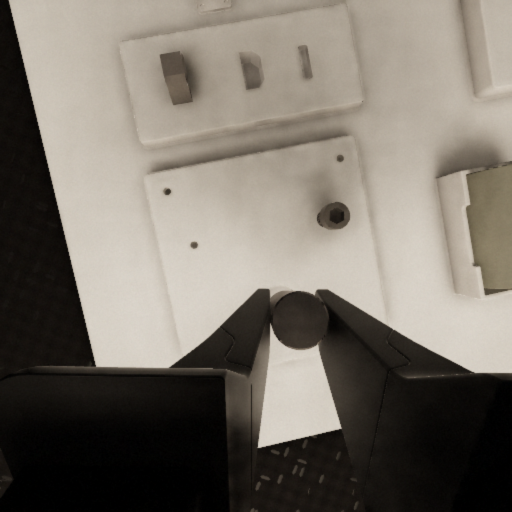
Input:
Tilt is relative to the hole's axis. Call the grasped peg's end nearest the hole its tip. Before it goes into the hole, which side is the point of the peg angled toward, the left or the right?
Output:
It's angled toward the right.
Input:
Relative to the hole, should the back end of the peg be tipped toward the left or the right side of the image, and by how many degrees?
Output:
Toward the right side, 4 degrees
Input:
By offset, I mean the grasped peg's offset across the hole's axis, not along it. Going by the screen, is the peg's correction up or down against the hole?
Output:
The correction is down on the screen.
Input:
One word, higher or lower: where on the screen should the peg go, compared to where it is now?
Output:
lower
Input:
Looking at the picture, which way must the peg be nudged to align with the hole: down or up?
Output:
Down
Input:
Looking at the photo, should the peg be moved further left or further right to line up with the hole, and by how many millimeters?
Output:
Further right, 1.5 mm
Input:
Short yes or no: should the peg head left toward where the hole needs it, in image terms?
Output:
No
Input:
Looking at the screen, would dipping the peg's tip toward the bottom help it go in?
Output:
No
